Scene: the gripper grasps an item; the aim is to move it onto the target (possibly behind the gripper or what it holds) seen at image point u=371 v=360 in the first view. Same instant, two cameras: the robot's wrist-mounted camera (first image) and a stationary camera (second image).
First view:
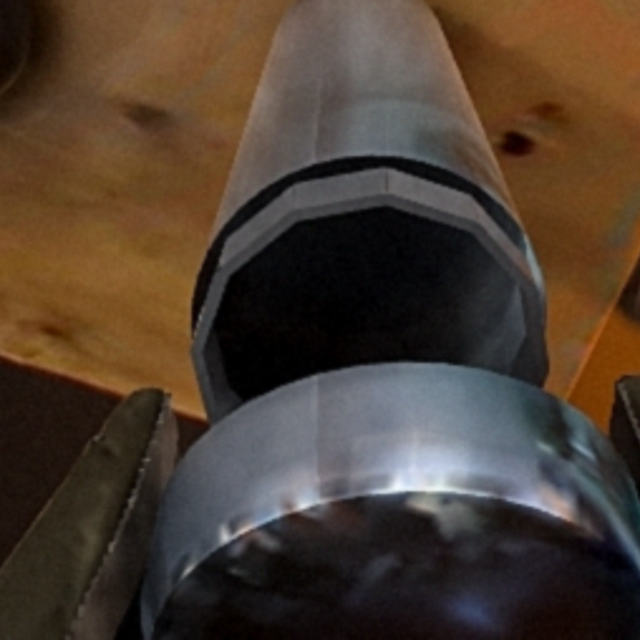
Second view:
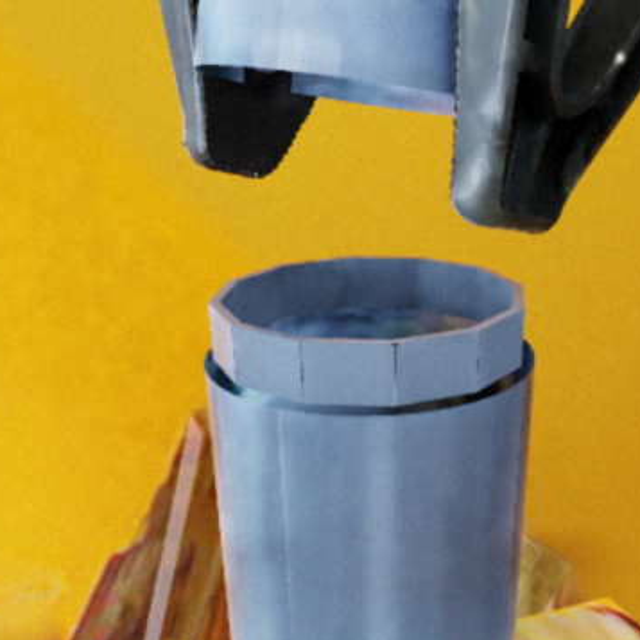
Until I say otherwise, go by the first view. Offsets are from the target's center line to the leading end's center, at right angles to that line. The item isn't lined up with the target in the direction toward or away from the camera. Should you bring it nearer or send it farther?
Nearer

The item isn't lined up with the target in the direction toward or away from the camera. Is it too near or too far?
Too far

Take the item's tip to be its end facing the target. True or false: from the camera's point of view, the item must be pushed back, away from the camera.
False

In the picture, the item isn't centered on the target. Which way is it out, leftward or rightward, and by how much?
Rightward, 2 mm

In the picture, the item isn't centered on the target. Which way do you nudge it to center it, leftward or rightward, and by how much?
Leftward, 2 mm

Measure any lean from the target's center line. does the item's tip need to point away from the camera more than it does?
yes
